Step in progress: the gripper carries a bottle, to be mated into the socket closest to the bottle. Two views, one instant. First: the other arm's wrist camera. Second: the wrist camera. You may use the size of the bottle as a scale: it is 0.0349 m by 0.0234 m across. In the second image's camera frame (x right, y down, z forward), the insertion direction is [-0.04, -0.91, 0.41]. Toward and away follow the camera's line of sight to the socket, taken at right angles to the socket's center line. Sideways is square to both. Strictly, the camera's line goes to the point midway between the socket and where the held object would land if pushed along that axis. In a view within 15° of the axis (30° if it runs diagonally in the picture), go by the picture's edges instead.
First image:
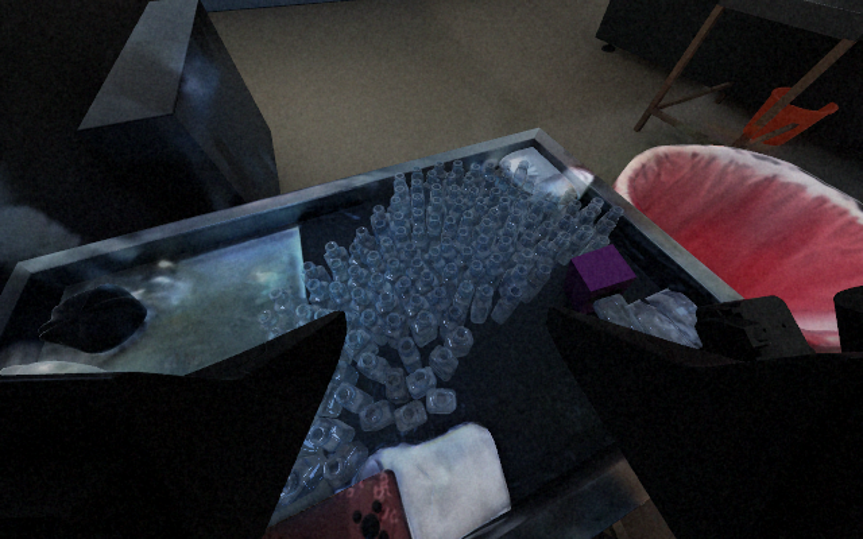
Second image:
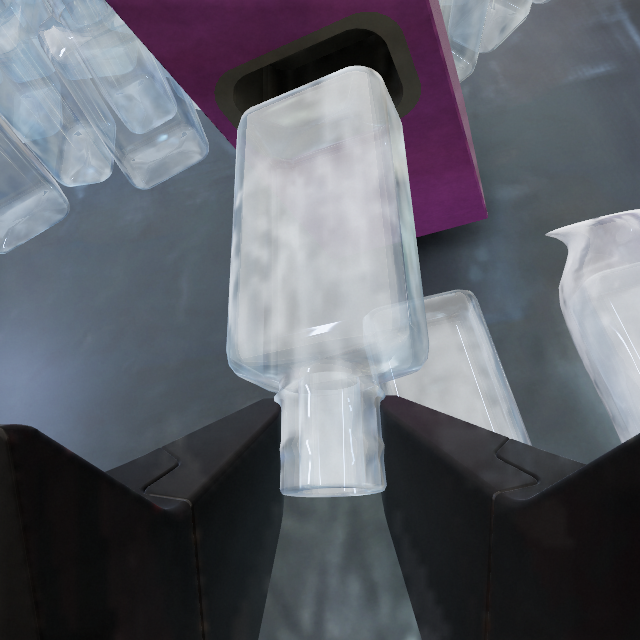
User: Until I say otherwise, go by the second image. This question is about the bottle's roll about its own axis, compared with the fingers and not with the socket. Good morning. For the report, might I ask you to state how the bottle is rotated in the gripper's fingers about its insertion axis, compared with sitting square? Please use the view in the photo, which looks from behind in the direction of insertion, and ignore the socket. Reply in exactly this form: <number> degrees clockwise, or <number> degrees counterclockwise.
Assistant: 25 degrees counterclockwise
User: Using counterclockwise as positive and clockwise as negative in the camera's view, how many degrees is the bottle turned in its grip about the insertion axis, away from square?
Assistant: +25°
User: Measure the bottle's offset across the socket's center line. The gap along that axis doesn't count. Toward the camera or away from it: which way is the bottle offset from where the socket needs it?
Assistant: Away
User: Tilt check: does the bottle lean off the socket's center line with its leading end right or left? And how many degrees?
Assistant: 1° right
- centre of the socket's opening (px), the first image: (605, 296)
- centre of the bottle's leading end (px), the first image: (605, 299)
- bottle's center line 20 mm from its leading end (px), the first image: (614, 313)
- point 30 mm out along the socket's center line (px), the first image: (618, 316)
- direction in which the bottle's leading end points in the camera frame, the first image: [-0.20, -0.83, 0.53]
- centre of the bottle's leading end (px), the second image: (319, 119)
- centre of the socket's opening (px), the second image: (318, 96)
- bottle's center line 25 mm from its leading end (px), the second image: (322, 209)
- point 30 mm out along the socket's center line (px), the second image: (323, 205)
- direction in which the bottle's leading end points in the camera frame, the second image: [-0.03, -0.91, 0.41]
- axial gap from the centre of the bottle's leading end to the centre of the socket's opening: 3.8 mm
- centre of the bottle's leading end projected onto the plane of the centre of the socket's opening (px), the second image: (318, 107)
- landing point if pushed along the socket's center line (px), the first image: (604, 297)
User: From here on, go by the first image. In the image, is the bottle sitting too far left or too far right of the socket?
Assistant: Left
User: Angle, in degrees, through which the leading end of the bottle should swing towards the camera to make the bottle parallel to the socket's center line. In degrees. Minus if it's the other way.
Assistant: 1
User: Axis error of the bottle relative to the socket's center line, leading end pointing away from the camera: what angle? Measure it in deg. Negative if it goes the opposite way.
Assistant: 1
